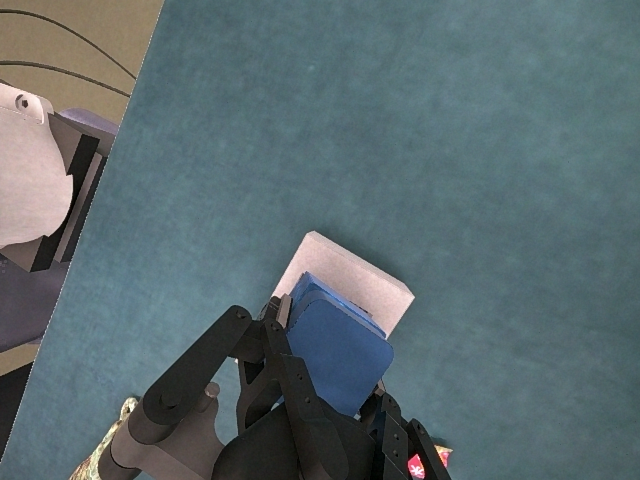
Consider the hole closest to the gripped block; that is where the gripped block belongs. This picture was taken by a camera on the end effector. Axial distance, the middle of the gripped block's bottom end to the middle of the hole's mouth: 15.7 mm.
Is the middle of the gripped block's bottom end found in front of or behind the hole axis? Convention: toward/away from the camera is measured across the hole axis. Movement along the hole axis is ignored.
In front

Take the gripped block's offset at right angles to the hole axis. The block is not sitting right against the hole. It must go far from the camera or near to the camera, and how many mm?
Far from the camera, by 7.8 mm.

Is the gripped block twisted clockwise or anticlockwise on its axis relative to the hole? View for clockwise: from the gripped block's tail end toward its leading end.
Clockwise

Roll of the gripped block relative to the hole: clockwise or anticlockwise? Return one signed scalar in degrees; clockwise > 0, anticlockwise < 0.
+6.9

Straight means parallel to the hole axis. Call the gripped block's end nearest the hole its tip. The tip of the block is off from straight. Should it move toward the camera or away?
toward

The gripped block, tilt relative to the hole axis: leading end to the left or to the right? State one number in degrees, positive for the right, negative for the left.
-14.9

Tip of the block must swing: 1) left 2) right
2

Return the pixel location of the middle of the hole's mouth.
(317, 326)

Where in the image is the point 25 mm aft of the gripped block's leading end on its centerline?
(319, 340)

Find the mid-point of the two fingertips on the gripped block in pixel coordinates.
(320, 333)

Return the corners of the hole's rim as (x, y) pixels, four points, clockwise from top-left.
(302, 272), (373, 315), (331, 379), (264, 336)

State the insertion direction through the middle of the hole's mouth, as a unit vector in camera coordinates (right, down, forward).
[0.13, -0.09, 0.99]

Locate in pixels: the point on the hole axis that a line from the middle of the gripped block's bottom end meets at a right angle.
(314, 335)

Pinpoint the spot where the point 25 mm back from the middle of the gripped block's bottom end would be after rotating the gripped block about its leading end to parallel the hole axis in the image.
(308, 342)
